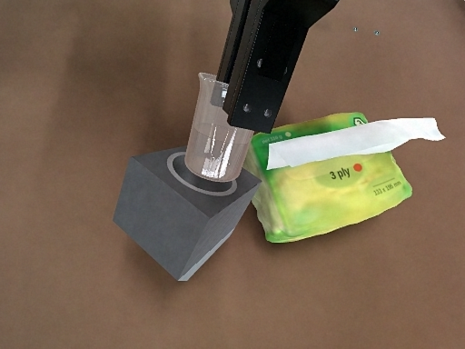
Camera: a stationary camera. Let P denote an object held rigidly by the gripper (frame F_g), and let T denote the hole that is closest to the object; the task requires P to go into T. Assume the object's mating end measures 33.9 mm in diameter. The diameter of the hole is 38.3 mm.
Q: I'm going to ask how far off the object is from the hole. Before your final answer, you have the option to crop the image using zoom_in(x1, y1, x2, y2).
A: zoom_in(130, 70, 280, 220)
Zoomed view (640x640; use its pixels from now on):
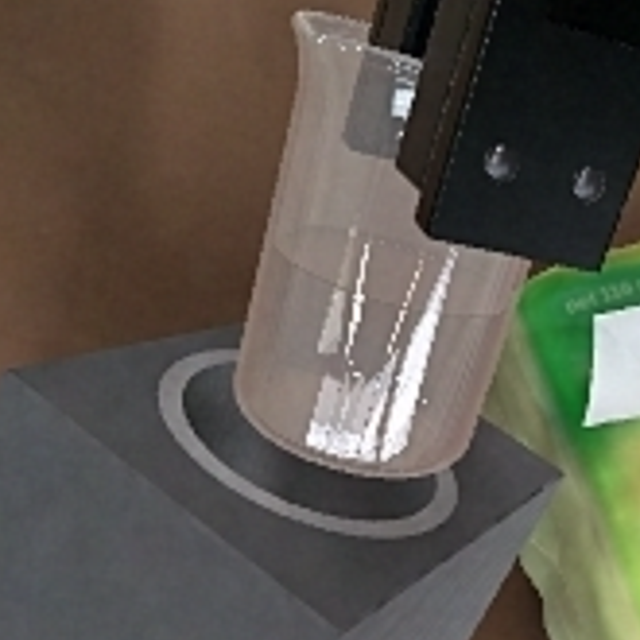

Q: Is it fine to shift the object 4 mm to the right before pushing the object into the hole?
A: Not yet. That move goes the wrong way. Tilt the object's tail end 8° to the right and 2° nearer to the camera, pivoting on its leading end. Shift the object 4 mm to the left. Then slide it straight in.

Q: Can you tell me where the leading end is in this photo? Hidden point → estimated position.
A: [348, 426]

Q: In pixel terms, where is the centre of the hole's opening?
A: [314, 435]

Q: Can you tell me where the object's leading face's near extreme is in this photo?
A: [327, 474]

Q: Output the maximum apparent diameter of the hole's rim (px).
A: 273

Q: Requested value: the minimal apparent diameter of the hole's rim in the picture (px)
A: 127

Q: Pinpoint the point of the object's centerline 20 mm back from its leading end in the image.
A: [385, 294]

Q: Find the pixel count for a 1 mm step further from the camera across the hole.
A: 3.3

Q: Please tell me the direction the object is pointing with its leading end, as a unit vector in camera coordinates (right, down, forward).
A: [-0.28, 0.87, 0.41]

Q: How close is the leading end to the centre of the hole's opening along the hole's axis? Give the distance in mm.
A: 4 mm

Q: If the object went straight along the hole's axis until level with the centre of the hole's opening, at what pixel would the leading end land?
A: [339, 447]

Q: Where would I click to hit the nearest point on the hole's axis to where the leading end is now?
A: [323, 414]

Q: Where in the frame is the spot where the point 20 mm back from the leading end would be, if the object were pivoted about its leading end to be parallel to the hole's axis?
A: [405, 304]
